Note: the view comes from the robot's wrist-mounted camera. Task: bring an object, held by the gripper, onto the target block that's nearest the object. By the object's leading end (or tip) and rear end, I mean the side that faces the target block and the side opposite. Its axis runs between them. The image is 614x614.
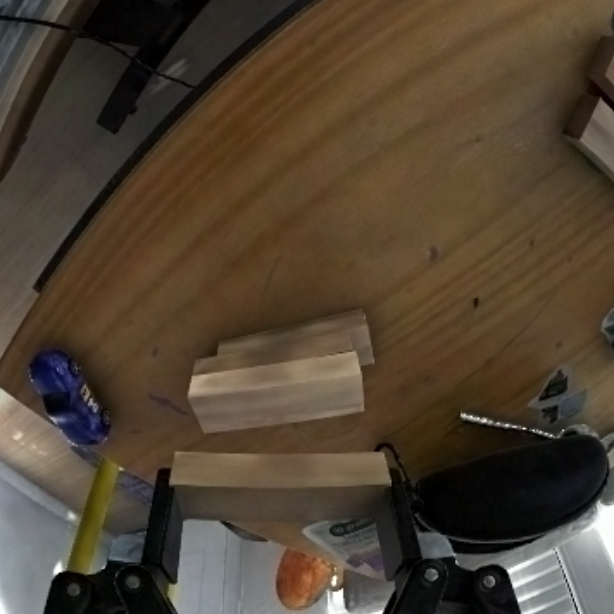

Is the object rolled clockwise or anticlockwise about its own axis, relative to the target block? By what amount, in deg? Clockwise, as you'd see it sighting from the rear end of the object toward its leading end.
Clockwise, 12°
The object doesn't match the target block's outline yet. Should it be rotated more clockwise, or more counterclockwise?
It should be rotated more counterclockwise.
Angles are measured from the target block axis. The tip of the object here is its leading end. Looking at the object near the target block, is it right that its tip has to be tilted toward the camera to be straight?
Yes
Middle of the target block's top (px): (277, 406)
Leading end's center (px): (279, 473)
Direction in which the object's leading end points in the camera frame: [-0.04, -0.55, 0.83]
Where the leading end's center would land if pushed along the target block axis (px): (277, 406)
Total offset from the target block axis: 0 mm
